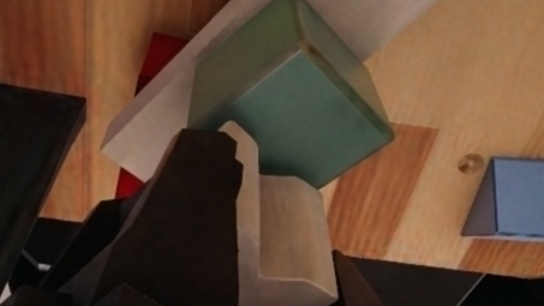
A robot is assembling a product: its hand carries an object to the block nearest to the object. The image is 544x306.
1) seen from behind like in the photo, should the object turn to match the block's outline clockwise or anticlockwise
clockwise
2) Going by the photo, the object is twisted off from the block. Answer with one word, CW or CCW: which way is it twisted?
CCW
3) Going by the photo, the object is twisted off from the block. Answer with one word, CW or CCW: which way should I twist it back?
CW
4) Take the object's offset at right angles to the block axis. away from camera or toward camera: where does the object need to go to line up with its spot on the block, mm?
toward camera, 7.3 mm
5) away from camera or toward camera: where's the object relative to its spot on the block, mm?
away from camera, 7.3 mm
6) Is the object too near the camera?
No
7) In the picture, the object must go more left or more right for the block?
More right
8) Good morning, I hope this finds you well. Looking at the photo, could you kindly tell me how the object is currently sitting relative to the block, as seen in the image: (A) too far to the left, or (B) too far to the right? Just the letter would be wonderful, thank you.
A
